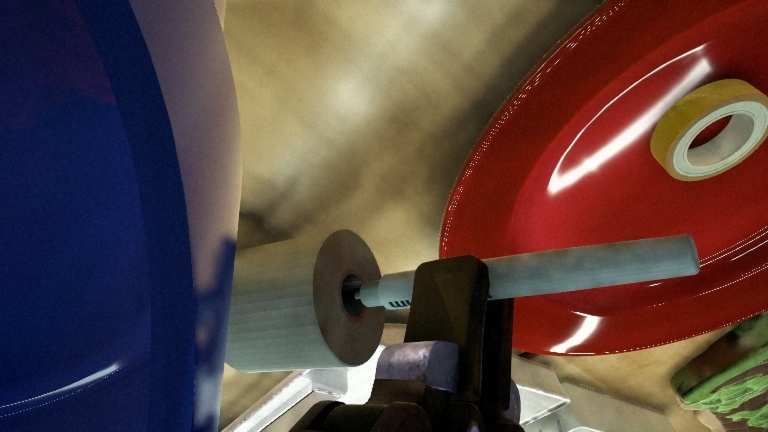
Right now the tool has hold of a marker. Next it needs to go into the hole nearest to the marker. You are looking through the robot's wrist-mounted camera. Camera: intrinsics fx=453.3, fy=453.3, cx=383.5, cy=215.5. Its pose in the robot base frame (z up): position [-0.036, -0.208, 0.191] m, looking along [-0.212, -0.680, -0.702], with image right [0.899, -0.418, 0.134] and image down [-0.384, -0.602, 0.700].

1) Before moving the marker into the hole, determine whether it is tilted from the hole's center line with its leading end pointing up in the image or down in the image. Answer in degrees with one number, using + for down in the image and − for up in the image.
-0.4

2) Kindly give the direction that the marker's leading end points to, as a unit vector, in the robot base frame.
[-0.88, -0.24, -0.41]

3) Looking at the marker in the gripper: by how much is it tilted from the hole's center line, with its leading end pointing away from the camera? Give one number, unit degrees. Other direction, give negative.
+13.2

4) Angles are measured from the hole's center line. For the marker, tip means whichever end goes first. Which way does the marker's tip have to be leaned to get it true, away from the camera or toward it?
Toward

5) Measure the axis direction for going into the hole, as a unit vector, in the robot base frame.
[-0.95, -0.05, -0.29]

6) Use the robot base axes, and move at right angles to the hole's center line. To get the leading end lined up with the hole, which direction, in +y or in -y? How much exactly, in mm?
-y, 1 mm
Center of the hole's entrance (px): (353, 295)
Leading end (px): (354, 295)
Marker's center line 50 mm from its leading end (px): (476, 280)
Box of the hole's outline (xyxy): [341, 273, 364, 317]
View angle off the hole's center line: 58.3 degrees
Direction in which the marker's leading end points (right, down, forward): [-0.75, 0.20, 0.63]
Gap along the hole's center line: 1 mm
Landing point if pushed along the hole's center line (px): (352, 296)
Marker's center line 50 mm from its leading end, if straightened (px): (491, 277)
